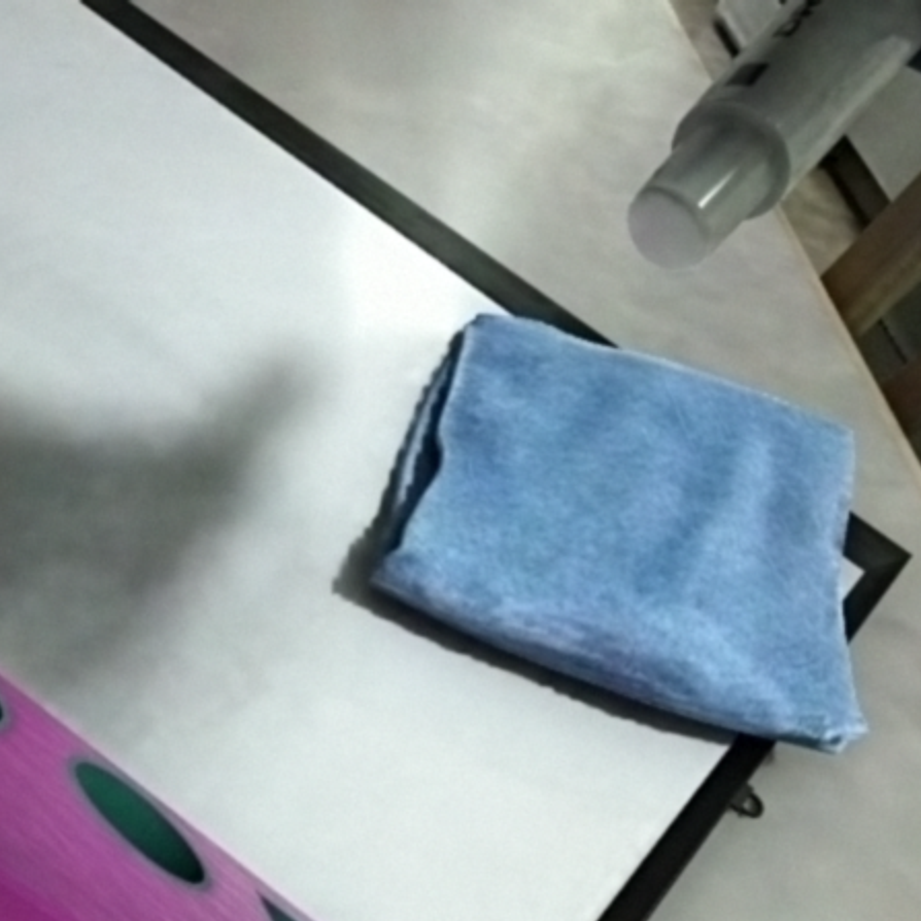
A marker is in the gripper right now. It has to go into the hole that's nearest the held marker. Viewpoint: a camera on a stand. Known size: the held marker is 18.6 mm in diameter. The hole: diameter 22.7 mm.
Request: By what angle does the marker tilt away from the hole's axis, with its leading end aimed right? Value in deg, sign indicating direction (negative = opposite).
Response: 1
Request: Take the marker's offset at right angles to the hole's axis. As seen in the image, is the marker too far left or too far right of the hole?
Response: Too far left
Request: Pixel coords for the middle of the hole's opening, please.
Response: (141, 821)
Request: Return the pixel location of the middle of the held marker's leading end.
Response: (663, 234)
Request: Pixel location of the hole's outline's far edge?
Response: (153, 806)
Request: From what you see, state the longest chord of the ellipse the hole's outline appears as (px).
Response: 172 px
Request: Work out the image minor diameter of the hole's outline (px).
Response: 42 px
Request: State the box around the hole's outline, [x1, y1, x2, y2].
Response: [74, 762, 204, 883]
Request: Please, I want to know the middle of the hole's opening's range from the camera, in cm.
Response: 11.1 cm
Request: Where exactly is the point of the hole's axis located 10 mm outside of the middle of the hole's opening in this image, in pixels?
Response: (193, 765)
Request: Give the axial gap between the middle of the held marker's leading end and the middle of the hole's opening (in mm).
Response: 107.7 mm
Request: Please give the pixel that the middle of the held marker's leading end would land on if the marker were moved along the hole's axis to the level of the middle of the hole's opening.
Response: (126, 806)
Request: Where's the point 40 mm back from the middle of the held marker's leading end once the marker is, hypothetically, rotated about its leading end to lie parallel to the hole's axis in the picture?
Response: (852, 33)
